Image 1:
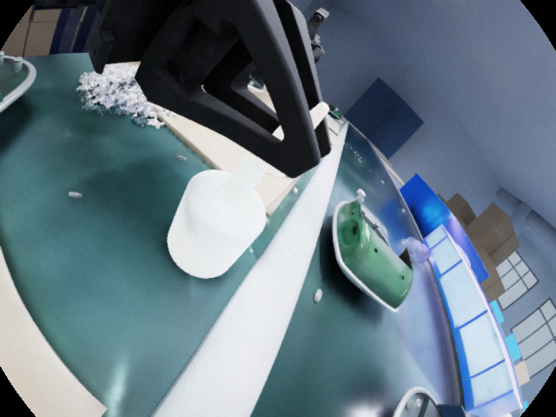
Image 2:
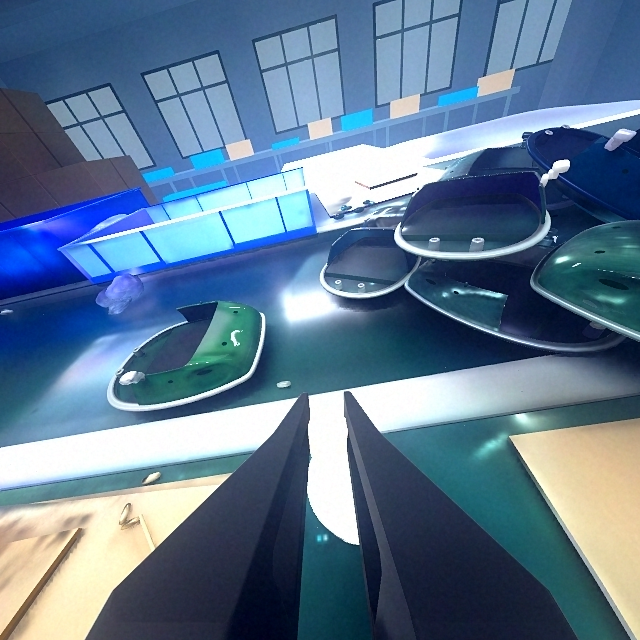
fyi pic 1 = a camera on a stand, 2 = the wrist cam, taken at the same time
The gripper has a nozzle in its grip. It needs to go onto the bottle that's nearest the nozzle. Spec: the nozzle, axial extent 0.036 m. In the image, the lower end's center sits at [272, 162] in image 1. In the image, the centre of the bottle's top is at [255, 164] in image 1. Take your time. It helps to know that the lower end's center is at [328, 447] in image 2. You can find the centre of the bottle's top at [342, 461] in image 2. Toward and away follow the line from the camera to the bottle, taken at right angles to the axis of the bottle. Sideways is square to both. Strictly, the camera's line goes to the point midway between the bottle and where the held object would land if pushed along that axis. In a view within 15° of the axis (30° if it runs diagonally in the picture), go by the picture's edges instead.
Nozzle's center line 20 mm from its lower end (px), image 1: [300, 132]
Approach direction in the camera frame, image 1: [-0.58, 0.63, 0.51]
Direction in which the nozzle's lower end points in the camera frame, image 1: [-0.61, 0.51, 0.61]
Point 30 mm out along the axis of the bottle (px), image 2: [332, 433]
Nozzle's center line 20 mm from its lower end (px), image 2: [326, 423]
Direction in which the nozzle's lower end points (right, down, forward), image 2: [0.07, 0.82, 0.57]
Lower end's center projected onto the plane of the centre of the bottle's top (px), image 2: [330, 451]
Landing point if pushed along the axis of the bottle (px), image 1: [267, 168]

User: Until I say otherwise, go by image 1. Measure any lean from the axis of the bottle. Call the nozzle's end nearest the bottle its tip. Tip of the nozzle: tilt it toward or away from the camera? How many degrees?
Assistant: Toward, 8°

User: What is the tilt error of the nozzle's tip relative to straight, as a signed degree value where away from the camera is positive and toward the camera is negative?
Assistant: +8°

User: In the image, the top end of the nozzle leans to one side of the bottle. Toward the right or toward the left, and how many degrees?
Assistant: Toward the right, 4°

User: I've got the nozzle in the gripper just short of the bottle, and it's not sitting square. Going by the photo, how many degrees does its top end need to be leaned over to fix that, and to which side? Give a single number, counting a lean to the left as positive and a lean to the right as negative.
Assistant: 4°

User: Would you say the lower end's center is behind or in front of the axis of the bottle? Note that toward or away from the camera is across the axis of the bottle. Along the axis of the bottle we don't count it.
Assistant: Behind

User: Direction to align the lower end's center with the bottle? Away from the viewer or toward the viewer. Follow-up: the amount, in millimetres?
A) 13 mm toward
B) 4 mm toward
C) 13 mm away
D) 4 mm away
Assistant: B

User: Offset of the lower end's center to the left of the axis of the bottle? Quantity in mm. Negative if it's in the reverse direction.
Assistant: -6

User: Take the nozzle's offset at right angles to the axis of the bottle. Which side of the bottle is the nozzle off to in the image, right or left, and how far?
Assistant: Right, 6 mm
